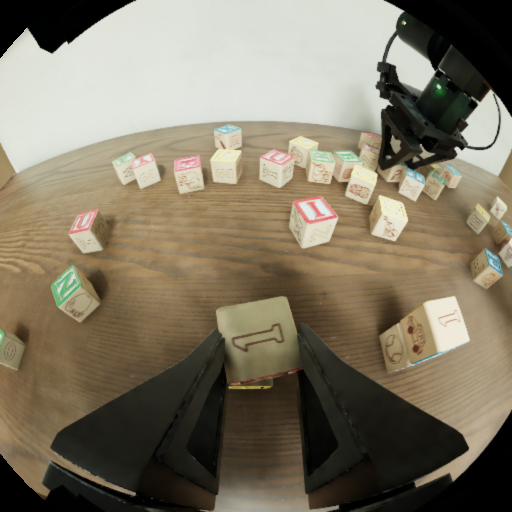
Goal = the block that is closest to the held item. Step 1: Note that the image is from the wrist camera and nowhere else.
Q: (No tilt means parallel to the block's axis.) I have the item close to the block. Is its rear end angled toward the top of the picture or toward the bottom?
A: Bottom
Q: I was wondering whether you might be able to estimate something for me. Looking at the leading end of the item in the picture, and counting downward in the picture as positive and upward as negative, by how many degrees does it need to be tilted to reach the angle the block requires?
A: +2°
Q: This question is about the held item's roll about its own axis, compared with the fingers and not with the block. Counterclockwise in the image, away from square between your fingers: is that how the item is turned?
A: Yes
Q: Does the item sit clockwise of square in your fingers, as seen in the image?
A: No
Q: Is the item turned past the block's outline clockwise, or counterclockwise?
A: counterclockwise
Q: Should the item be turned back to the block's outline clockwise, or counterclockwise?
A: clockwise
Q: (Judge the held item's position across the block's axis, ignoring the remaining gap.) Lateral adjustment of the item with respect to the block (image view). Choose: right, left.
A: Left
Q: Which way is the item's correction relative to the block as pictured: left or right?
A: Left
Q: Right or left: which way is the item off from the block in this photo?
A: It's off to the right.
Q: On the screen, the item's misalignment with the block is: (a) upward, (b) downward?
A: (a) upward
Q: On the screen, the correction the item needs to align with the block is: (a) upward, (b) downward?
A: (b) downward
